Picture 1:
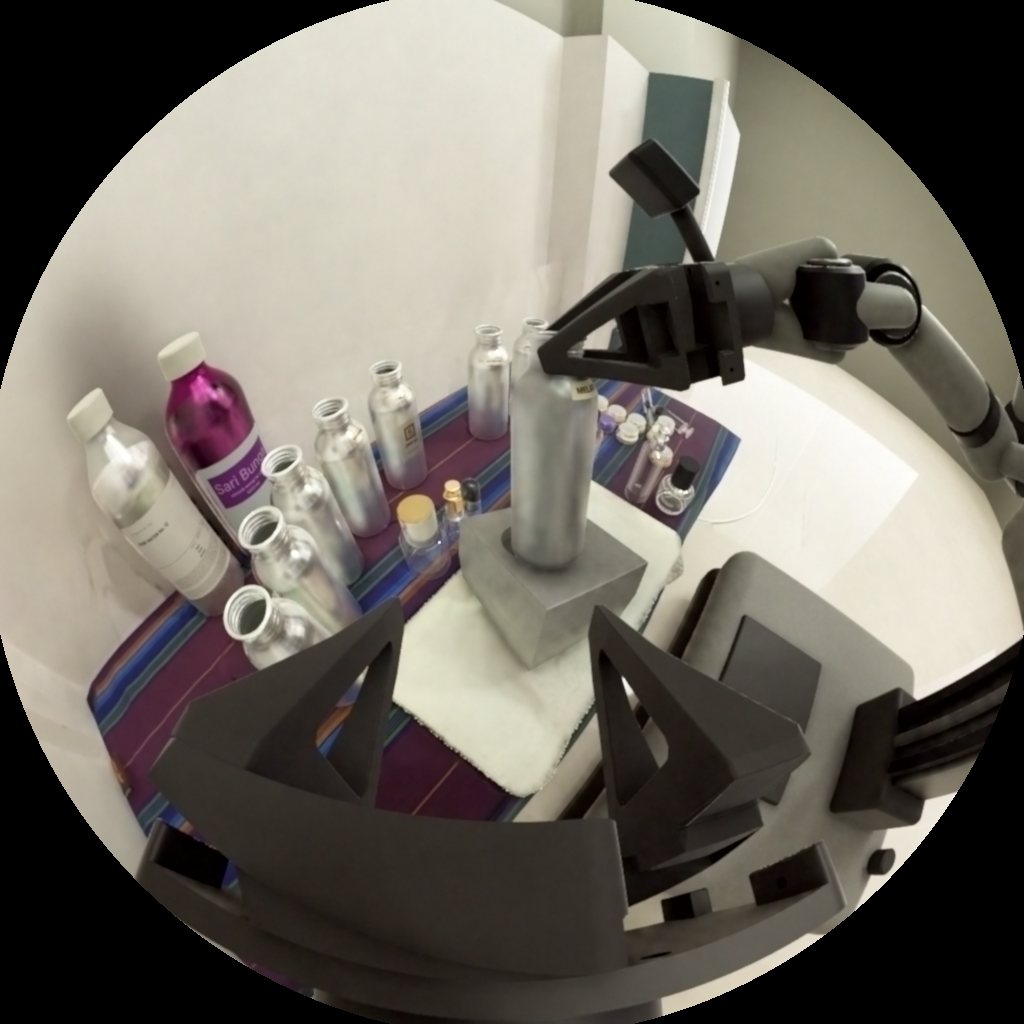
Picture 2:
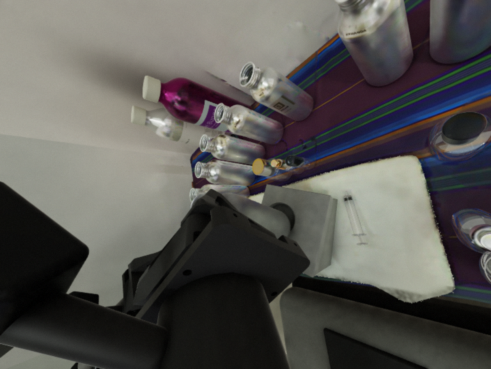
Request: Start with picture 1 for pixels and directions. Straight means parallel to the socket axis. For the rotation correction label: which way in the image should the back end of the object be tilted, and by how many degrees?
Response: Right, 6°

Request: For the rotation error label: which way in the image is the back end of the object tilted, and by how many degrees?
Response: Left, 6°

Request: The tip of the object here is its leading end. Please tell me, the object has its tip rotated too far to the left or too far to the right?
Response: Too far to the right.

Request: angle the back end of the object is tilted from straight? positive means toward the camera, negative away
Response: +4°

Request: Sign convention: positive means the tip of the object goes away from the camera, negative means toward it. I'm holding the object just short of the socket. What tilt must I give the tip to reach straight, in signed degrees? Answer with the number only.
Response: -4

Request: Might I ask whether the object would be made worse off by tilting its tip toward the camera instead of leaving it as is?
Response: No

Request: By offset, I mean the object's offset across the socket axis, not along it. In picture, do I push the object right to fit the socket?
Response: No

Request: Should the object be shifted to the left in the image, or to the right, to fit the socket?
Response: It should be shifted to the left.

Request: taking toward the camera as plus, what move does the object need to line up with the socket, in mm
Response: -10 mm

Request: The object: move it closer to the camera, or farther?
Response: Farther
